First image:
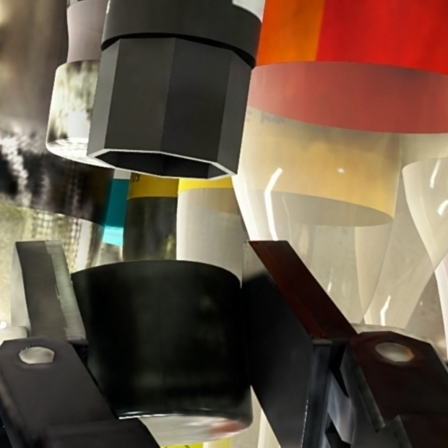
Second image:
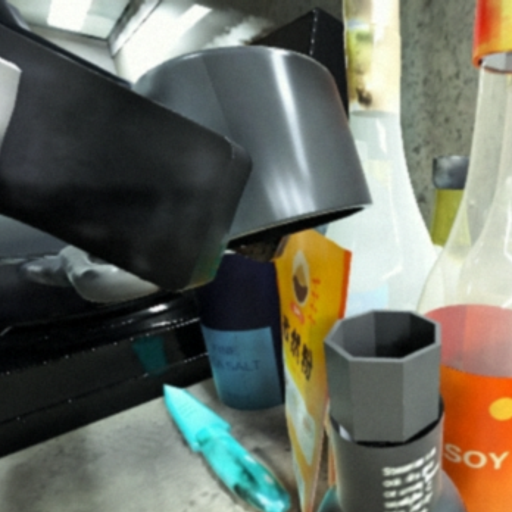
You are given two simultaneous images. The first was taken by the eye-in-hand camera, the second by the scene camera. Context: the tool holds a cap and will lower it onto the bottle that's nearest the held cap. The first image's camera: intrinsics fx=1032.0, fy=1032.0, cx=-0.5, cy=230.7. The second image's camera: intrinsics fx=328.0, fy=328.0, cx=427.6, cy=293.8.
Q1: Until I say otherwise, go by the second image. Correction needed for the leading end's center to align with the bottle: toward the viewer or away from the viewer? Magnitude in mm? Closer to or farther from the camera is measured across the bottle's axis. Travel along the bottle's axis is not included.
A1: 1.4 mm away

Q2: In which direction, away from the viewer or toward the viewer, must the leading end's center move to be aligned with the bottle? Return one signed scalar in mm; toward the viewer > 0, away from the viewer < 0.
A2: -1.4

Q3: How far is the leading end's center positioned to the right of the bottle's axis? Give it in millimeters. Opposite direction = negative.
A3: -18.0

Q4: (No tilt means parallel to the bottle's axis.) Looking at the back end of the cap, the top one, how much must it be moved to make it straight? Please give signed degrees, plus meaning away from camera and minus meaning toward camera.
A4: -11.7°

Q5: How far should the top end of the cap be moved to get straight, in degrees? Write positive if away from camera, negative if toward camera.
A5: -11.7°

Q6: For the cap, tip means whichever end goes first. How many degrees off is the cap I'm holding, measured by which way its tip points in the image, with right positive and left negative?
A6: 14.7°

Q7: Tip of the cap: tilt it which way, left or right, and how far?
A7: 14.7° to the left
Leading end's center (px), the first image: (141, 289)
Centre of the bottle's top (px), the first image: (160, 165)
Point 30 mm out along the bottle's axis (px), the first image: (137, 321)
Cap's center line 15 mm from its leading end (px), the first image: (148, 376)
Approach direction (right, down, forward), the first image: [0.15, -0.98, 0.08]
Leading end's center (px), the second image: (291, 230)
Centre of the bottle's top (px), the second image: (385, 331)
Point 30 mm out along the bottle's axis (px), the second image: (381, 202)
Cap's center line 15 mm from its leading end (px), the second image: (261, 150)
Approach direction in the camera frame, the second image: [-0.02, 0.94, 0.35]
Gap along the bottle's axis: 24.9 mm
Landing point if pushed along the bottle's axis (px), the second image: (305, 342)
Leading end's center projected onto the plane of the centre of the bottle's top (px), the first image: (161, 147)
